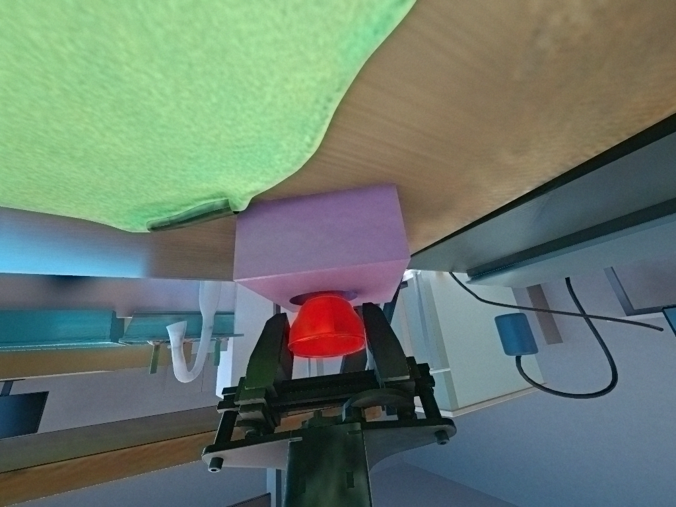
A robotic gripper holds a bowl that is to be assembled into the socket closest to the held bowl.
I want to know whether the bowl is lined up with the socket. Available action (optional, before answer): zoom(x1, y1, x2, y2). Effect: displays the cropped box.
zoom(250, 260, 400, 410)
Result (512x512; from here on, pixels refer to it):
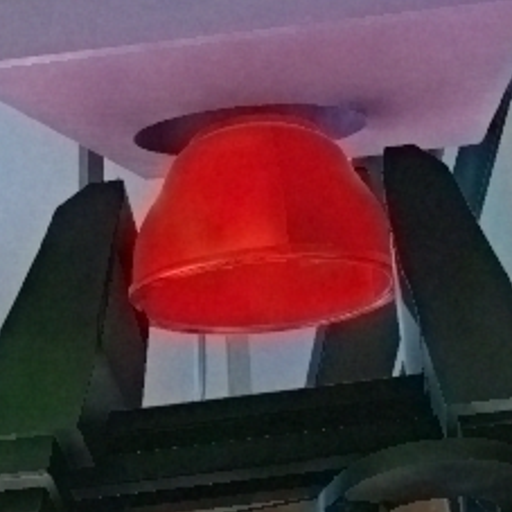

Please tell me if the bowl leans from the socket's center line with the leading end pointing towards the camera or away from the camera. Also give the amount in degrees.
13° away

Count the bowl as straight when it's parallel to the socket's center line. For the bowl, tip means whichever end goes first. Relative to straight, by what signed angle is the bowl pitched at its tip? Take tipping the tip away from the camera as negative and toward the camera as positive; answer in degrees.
-13°

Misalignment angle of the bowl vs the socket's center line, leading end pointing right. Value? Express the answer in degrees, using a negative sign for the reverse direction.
0
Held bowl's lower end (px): [256, 143]
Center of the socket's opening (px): [251, 133]
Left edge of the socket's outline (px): [134, 143]
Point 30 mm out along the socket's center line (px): [263, 298]
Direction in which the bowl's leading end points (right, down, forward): [-0.09, -0.82, 0.57]
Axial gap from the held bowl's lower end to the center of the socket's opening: 2.7 mm
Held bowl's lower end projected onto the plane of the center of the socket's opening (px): [255, 129]
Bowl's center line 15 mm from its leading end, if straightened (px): [262, 226]
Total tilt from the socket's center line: 13°
